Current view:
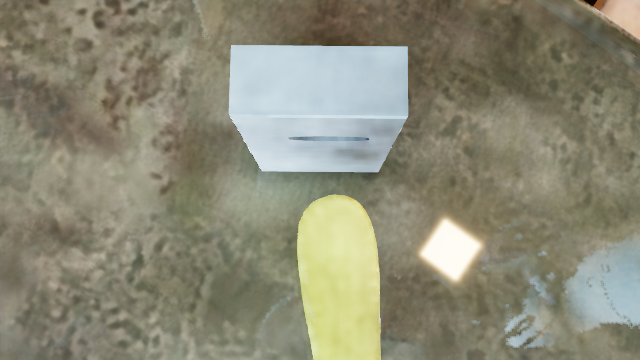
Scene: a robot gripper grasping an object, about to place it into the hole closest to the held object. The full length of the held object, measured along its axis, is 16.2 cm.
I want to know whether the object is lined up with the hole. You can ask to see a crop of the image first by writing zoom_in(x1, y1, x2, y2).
zoom_in(110, 0, 470, 360)
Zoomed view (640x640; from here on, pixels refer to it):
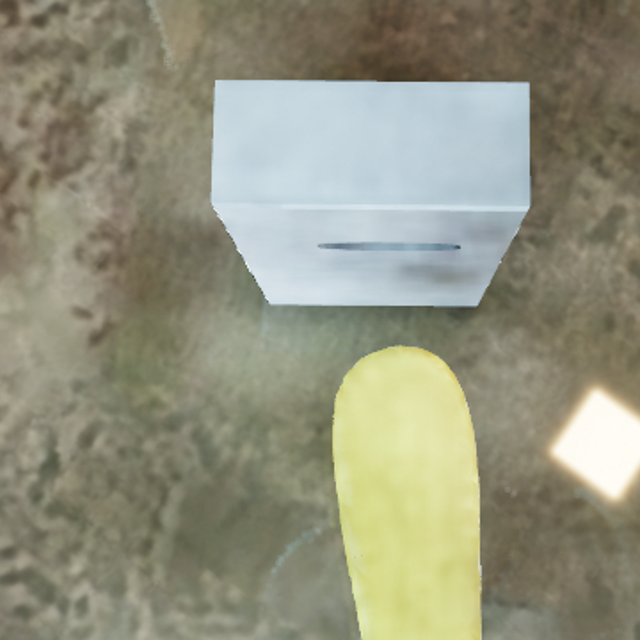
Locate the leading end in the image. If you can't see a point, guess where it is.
(392, 346)
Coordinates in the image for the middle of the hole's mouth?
(389, 246)
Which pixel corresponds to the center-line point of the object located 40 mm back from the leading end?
(425, 603)
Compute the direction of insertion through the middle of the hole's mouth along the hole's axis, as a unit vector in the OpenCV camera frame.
[0.01, -0.99, 0.15]
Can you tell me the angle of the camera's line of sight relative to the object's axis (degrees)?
84°
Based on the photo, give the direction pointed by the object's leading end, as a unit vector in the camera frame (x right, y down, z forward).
[-0.12, -0.98, 0.13]
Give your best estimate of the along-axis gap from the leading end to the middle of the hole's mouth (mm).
16 mm
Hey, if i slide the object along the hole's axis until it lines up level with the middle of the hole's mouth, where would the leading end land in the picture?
(393, 246)
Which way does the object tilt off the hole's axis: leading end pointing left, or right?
Left
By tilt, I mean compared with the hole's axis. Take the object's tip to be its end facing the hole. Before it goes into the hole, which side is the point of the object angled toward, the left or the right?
It's angled toward the left.
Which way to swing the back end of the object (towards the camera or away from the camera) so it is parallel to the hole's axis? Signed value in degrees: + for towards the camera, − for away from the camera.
+1
